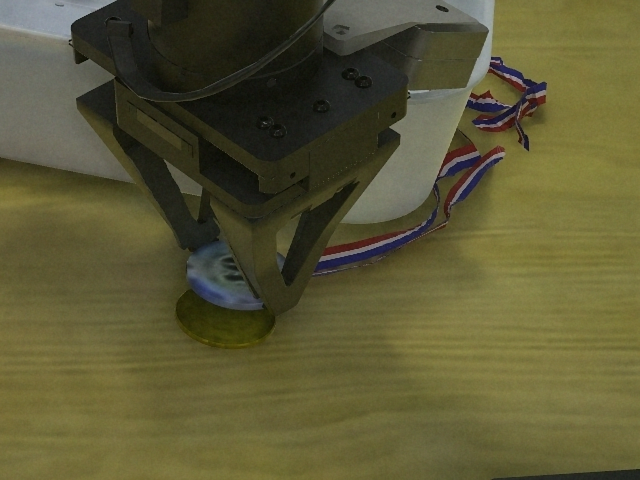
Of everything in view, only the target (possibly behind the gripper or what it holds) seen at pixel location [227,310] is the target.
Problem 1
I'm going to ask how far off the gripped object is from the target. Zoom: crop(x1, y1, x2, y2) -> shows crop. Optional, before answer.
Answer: crop(120, 160, 330, 370)
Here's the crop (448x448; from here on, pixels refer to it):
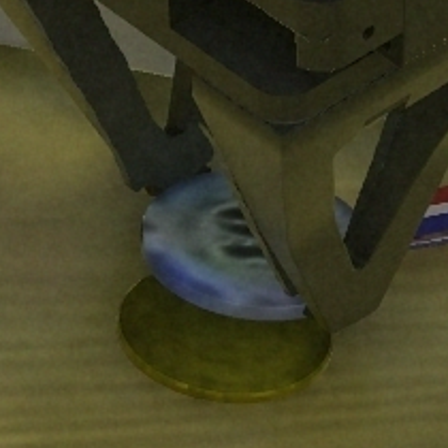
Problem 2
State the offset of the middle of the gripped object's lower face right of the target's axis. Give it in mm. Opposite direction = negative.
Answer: 3
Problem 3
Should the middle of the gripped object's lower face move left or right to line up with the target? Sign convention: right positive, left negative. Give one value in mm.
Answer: -3
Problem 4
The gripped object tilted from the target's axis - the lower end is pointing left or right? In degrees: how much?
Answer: right, 1 degree
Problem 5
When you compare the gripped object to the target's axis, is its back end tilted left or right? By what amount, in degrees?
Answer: left, 1 degree
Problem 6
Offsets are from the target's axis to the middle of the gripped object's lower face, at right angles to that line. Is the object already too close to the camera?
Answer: No
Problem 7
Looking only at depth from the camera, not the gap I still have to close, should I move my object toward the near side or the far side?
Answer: Toward the near side.
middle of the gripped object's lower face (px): (255, 251)
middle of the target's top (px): (229, 321)
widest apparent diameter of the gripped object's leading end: 232 px
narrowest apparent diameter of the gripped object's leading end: 136 px
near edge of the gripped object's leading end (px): (244, 320)
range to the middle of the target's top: 63.9 cm
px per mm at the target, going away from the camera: 3.6
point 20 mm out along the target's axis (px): (244, 225)
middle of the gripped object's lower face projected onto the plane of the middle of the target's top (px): (254, 257)
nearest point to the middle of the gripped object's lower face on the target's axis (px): (230, 314)
